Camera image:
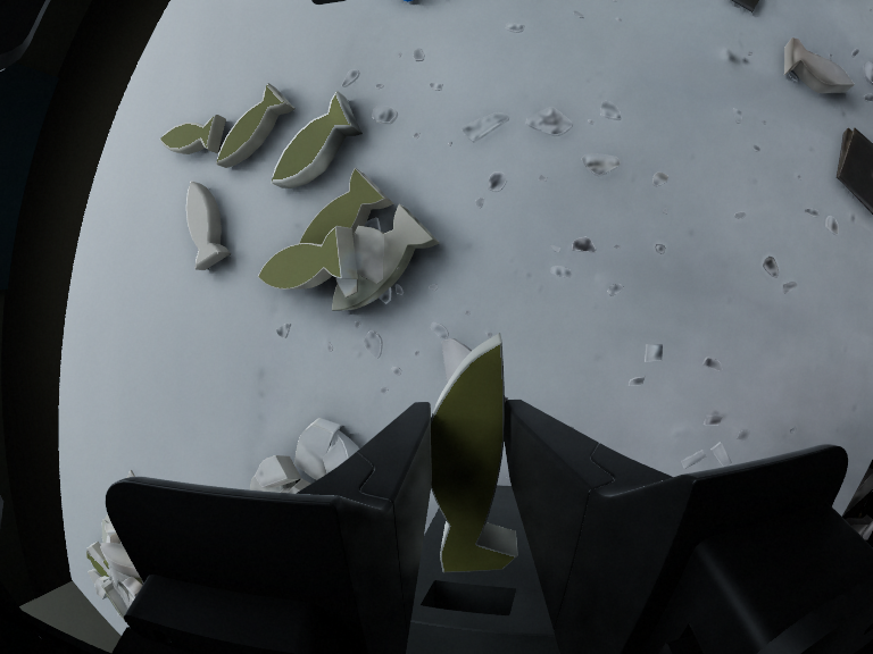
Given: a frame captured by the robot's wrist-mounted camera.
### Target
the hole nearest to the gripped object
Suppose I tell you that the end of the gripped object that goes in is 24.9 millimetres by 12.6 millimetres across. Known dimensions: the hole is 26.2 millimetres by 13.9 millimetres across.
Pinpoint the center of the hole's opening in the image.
(469,597)

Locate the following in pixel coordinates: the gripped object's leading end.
(473,560)

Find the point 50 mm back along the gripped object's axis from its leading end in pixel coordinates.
(476,388)

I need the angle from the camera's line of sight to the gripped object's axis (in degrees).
54°

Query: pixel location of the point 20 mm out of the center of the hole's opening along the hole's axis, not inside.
(472,542)

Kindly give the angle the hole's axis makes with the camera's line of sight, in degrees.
52°

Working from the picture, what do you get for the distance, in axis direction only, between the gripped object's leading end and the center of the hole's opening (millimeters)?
14.1 mm

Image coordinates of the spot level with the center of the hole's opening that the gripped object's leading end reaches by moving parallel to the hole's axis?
(471,598)

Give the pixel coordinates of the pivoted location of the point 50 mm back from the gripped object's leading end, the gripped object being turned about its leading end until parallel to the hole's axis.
(478,386)

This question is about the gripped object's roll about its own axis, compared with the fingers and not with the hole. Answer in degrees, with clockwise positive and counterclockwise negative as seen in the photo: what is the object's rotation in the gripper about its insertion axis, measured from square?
+2°

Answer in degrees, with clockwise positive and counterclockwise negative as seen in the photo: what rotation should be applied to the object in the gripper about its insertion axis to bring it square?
-2°

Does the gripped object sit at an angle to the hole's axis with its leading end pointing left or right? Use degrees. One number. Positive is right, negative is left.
1

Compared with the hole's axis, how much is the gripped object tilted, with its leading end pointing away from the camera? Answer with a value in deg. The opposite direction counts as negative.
2

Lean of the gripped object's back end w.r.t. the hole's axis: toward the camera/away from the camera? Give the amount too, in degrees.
Toward, 2°

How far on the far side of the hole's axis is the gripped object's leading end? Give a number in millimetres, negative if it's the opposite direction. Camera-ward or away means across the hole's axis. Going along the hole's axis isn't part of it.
-0.3

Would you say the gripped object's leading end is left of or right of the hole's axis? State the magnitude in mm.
Right, 0.6 mm

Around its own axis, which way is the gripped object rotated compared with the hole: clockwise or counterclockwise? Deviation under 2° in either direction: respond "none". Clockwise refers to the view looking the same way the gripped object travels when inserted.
Counterclockwise

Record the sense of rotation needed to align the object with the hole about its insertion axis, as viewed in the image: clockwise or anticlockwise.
clockwise

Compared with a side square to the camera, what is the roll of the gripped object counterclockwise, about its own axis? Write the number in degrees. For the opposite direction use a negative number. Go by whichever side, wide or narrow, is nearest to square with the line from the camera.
3
